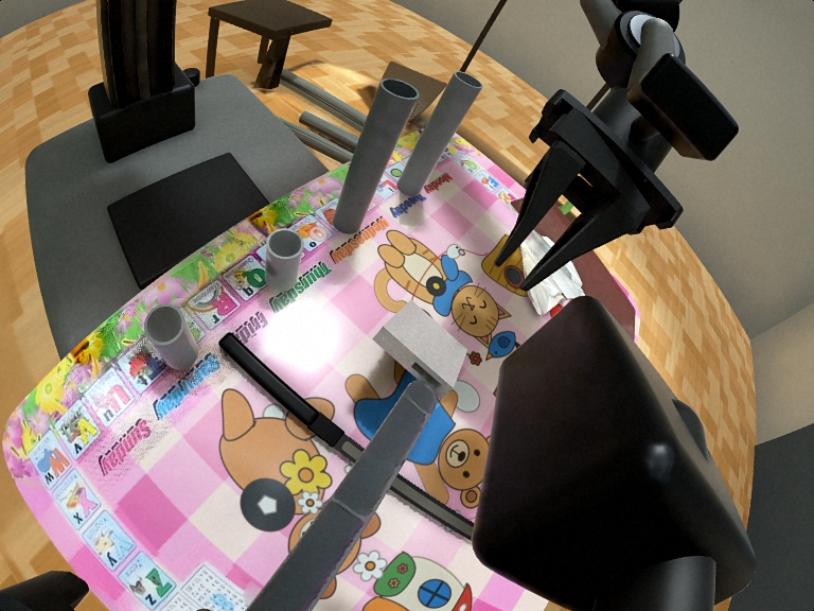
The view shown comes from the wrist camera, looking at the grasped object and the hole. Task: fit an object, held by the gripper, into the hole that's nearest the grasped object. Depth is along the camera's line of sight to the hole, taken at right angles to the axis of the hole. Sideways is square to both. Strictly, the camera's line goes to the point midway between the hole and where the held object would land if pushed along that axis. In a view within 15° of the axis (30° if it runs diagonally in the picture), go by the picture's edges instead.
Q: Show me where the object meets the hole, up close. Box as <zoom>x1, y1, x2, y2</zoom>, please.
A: <zoom>310, 360, 470, 520</zoom>
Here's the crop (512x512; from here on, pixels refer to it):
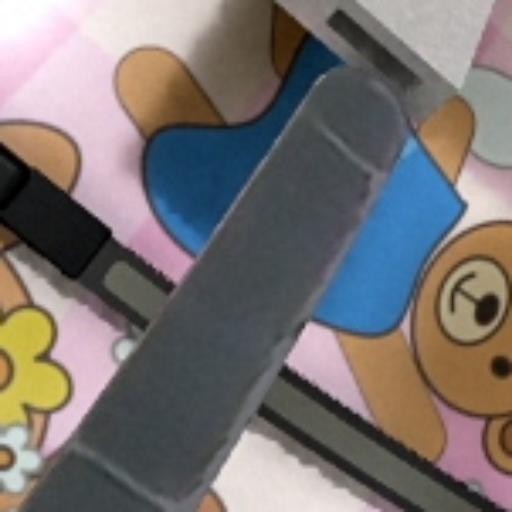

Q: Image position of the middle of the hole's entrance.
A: (374, 52)

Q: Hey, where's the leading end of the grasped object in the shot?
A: (378, 86)

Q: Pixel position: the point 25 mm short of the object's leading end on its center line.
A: (319, 184)

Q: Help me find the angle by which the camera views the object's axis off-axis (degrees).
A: 48

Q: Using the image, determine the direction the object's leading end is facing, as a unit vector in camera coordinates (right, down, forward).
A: [0.42, -0.47, 0.78]

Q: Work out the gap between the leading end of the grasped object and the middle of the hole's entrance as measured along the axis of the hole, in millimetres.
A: 0.4

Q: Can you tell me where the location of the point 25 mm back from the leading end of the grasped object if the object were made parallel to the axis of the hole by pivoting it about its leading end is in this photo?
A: (337, 164)

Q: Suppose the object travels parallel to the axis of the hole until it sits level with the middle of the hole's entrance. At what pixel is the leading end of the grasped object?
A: (378, 85)

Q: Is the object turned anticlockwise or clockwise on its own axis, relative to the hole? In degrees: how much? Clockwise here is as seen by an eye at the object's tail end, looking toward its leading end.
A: 2° clockwise

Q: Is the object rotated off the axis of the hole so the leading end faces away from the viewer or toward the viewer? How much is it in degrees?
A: 14° toward

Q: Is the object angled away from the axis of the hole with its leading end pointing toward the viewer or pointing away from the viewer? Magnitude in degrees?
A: 14° toward

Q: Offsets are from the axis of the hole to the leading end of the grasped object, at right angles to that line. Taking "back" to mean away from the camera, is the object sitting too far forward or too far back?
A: too far back

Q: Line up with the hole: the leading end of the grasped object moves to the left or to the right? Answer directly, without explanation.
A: left

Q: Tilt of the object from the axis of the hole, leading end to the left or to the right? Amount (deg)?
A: 2° right

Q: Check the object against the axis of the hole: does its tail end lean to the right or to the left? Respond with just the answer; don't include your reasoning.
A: left
